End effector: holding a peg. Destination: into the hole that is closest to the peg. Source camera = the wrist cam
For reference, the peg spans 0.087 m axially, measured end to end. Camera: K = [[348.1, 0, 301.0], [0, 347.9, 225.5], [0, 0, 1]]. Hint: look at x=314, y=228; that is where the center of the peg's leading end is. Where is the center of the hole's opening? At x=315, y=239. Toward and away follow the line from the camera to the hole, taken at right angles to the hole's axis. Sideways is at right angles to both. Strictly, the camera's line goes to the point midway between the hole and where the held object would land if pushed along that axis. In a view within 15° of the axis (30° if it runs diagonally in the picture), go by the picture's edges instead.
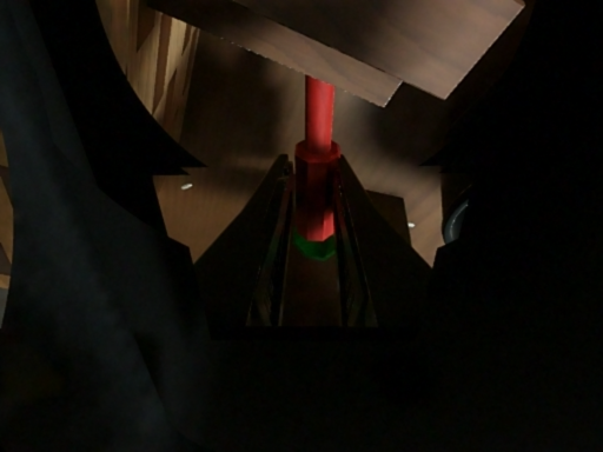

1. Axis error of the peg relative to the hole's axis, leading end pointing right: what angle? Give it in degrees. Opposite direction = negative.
17

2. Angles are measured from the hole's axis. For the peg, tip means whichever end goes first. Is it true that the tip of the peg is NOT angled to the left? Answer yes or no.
yes

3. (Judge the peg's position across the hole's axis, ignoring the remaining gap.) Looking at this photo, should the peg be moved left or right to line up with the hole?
It should be moved right.

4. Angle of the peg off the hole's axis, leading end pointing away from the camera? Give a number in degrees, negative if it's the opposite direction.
-2

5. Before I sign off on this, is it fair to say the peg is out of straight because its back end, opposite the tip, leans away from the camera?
Yes
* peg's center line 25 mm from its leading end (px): x=316, y=176
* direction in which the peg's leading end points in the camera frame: [0.00, 0.71, 0.71]
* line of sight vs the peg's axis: 45 degrees

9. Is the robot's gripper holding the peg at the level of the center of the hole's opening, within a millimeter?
no
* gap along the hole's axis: 7.1 mm
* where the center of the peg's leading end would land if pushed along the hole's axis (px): x=309, y=238
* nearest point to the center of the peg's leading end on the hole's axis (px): x=320, y=229
